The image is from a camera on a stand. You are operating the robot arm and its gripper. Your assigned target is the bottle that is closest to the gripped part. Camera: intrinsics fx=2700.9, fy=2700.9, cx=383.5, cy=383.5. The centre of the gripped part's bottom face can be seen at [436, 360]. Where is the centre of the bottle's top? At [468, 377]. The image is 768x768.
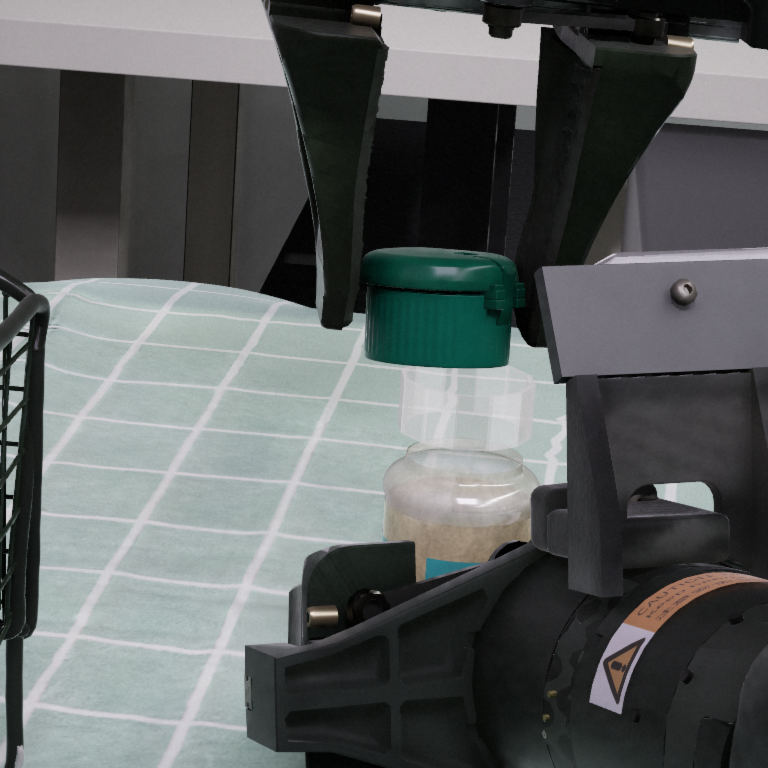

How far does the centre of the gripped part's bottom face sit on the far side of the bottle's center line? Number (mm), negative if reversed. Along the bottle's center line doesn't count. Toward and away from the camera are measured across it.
-4
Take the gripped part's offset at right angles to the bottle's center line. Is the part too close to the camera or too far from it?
Too close
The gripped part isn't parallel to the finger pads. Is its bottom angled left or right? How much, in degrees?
3 degrees right
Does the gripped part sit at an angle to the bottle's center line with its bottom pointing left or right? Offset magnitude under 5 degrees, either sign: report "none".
none
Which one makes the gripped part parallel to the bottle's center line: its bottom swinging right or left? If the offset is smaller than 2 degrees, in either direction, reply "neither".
neither
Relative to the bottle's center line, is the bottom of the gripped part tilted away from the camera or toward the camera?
toward
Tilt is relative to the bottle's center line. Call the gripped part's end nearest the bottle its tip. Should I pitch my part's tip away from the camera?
Yes.
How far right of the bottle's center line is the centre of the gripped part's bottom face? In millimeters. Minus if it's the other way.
-8
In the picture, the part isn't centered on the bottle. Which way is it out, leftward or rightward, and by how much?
Leftward, 8 mm
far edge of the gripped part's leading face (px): [437, 354]
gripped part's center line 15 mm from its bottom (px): [439, 295]
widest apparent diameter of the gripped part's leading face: 144 px
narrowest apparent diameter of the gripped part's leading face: 14 px
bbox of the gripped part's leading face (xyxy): [364, 353, 508, 369]
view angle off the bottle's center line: 74 degrees
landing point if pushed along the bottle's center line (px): [434, 379]
